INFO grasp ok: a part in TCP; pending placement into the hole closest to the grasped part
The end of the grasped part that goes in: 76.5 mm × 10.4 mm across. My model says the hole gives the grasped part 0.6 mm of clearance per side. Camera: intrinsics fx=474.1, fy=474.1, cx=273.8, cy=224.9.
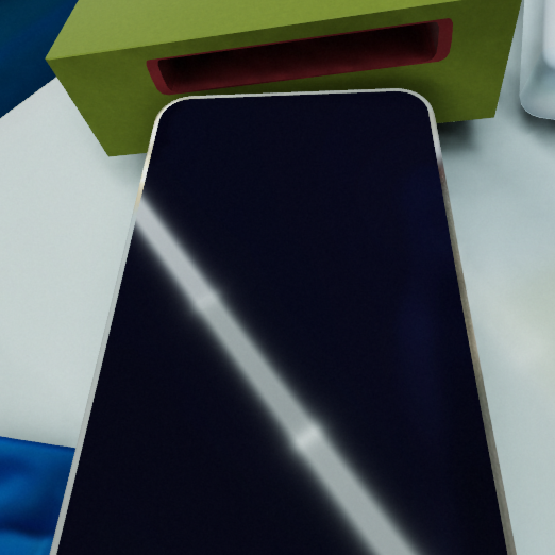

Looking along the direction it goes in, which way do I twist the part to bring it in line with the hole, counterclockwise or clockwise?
Twist it 6° counterclockwise.
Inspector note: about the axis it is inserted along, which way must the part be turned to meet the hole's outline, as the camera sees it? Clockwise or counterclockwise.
counterclockwise
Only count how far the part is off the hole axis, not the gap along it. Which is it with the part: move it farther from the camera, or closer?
Move it closer to the camera, 9.9 mm.
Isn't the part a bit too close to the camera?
No
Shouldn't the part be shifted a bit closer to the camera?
Yes
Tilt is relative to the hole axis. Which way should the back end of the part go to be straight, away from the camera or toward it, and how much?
Toward the camera, 5 degrees.
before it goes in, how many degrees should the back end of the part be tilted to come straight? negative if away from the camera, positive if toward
+5°
